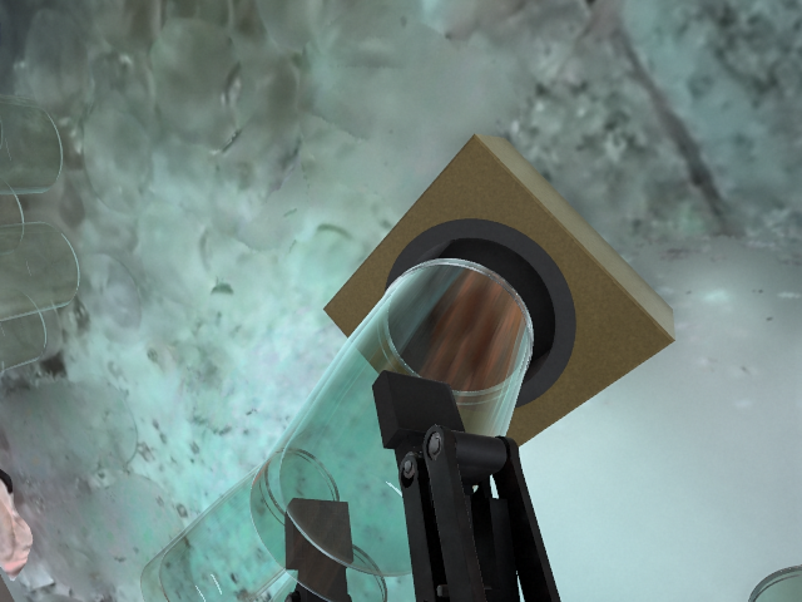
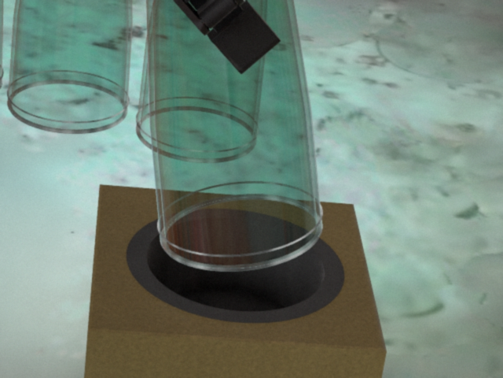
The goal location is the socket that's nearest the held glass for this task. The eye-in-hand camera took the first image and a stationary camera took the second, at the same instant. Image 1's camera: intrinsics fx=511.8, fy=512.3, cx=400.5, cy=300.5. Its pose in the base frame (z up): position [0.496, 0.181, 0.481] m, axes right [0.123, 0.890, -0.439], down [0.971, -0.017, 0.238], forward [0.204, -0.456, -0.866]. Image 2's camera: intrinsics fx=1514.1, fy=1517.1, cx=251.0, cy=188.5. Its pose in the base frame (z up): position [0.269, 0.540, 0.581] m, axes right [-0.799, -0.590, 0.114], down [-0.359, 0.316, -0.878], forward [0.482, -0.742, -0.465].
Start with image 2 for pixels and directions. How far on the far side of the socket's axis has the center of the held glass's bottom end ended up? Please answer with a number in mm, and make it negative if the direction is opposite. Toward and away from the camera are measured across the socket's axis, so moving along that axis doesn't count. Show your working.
Image 2: leading end at [241, 233], socket at [235, 262]
Image 1: leading end at [455, 329], socket at [471, 319]
Let g be the gap along the axis, d the offset away from image 2's camera, and s the offset to the right in image 2
s ≈ 0.7 mm
In image 2 it looks 11.7 mm out along the axis: 0.86 g + 0.51 d = 11.7
In image 1 it looks 8.2 mm out along the axis: 0.42 g + 0.91 d - 0.07 s = 8.2
Solving: g = 11.3 mm, d = 3.8 mm
So: 3.8
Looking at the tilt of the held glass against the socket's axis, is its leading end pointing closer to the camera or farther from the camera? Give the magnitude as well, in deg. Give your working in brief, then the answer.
If it were straight, the held glass would be seen about 61° from end-on
It's seen about 63° from end-on
Its tail end leans 63 - 61 = 2° farther from the camera, so its leading end points closer to the camera
So: Closer, 2°
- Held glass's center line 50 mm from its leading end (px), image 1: [417, 398]
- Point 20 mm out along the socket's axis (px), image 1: [455, 332]
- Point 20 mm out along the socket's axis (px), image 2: [241, 218]
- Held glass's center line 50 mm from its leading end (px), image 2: [230, 116]
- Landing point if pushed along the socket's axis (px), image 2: [238, 257]
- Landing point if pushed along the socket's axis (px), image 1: [463, 322]
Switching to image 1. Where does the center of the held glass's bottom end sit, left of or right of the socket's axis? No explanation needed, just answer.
Left
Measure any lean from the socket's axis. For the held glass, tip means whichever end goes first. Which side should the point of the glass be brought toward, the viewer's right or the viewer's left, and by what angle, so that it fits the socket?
The viewer's right, 6°
